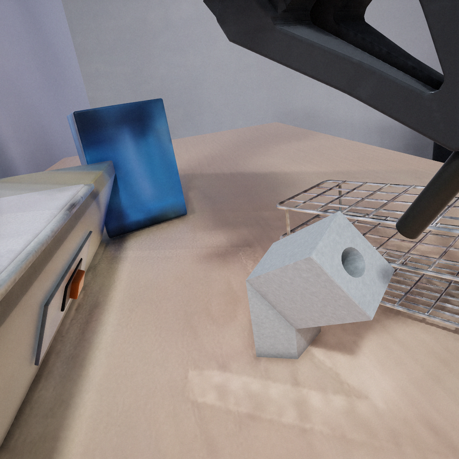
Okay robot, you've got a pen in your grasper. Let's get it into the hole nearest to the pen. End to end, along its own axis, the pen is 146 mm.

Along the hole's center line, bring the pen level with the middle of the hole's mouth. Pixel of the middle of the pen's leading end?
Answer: (344, 252)

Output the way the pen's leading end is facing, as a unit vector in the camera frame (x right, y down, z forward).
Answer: [-0.21, 0.67, 0.71]

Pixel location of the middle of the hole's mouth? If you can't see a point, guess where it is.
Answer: (353, 262)

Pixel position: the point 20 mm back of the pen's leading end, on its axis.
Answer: (446, 182)

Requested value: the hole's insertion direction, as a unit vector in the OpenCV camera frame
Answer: [-0.45, 0.30, 0.84]

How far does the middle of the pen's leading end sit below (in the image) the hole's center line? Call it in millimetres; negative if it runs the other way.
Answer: -5

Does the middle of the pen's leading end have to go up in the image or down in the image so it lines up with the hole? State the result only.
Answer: Down

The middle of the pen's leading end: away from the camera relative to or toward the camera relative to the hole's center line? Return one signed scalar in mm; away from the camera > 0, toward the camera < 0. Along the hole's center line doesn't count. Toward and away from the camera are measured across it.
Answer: -3

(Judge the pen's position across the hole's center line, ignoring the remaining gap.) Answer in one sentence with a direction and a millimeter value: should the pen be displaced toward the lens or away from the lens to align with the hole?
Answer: It should be displaced 3 mm away from the lens.

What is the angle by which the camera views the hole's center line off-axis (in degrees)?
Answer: 47.2 degrees

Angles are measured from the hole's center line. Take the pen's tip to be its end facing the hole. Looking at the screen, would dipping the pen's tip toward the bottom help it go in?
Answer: No

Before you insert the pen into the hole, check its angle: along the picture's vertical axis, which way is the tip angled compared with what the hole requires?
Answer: Down

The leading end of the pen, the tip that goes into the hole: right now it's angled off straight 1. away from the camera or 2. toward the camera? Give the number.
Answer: 1

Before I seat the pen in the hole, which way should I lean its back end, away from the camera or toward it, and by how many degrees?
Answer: Away from the camera, by 4.3 degrees.
